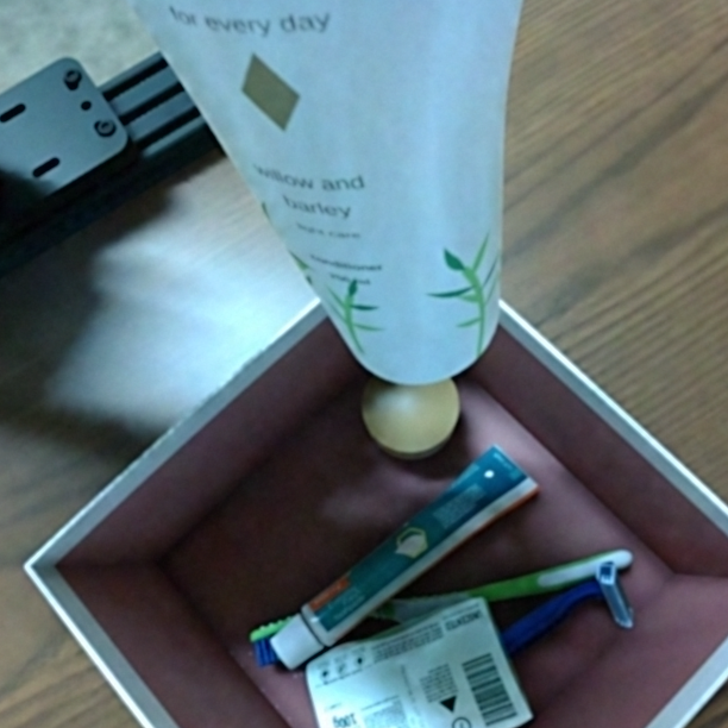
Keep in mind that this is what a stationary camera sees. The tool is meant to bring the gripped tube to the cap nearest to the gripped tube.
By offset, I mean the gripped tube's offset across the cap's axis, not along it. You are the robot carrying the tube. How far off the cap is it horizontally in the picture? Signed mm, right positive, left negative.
+4.9 mm

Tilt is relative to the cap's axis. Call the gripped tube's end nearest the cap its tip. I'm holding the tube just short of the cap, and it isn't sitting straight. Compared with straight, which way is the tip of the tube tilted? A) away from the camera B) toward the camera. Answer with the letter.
B

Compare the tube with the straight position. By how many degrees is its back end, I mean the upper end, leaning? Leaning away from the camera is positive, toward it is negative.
+6°

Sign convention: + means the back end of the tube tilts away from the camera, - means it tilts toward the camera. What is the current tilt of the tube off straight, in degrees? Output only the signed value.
+6

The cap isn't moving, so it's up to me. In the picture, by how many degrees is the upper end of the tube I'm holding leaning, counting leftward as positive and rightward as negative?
10°

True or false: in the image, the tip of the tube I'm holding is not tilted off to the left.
True

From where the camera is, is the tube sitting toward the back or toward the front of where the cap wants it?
back

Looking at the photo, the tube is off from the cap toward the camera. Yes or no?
No

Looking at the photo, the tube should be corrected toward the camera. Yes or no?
Yes
